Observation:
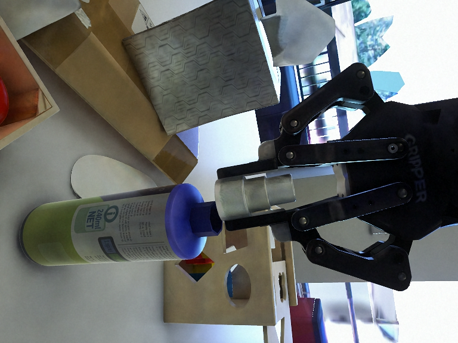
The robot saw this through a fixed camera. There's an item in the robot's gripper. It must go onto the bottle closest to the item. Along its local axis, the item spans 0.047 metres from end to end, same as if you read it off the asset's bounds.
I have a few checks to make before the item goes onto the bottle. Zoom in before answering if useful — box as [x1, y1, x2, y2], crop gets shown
[180, 140, 310, 270]
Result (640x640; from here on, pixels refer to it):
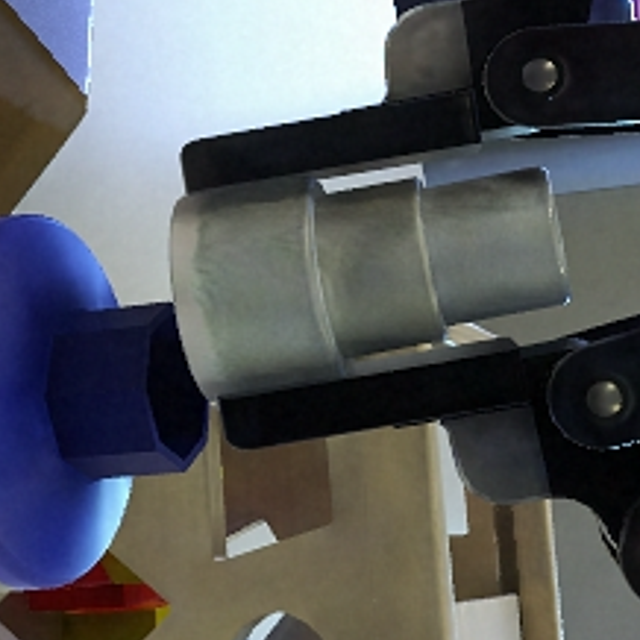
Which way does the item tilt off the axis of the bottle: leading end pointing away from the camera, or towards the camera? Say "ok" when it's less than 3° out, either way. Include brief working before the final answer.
If it were straight, the item would be seen about 67° from end-on
It's seen about 76° from end-on
Its rear end leans 76 - 67 = 9° away from the camera, so its leading end points towards the camera
So: towards
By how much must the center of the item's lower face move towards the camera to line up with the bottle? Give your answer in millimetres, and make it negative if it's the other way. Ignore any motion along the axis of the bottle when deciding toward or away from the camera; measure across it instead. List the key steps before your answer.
Leading end at x=199, y=300, bottle at x=178, y=386
Gap along the axis ≈ 5.2 mm
Pushed straight on, it lands at x=163, y=304
Its miss has a component of 7.0 px towards the camera
Scale that way ≈ 3.08 px/mm
Offset = 7.0 / 3.08 = 2.3 mm
So: -2.3
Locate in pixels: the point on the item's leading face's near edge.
x=171, y=299
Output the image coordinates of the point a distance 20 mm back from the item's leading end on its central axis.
x=349, y=274
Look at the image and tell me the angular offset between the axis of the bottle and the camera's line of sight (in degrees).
66
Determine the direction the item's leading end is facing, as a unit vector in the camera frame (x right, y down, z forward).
[-0.96, 0.18, 0.20]
